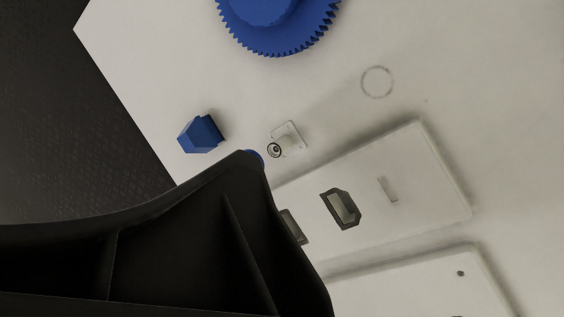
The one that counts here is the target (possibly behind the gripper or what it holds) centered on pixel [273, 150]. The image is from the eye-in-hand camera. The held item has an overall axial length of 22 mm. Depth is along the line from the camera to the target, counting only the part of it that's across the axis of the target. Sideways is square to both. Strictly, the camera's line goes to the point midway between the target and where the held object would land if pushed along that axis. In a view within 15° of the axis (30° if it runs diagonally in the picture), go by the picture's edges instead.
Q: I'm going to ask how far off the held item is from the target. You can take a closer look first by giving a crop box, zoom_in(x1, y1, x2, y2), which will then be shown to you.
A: zoom_in(220, 100, 320, 200)
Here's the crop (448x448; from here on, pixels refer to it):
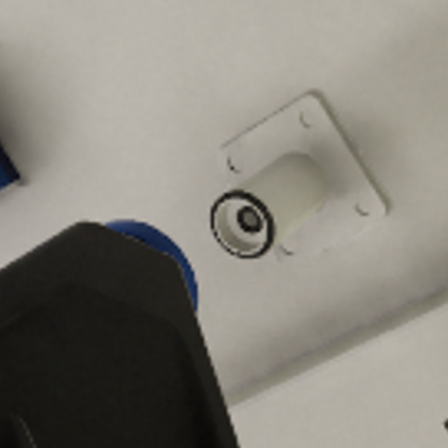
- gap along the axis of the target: 21 mm
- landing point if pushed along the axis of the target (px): [233, 215]
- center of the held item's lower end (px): [137, 284]
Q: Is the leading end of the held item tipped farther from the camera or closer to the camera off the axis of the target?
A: farther
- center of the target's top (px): [240, 226]
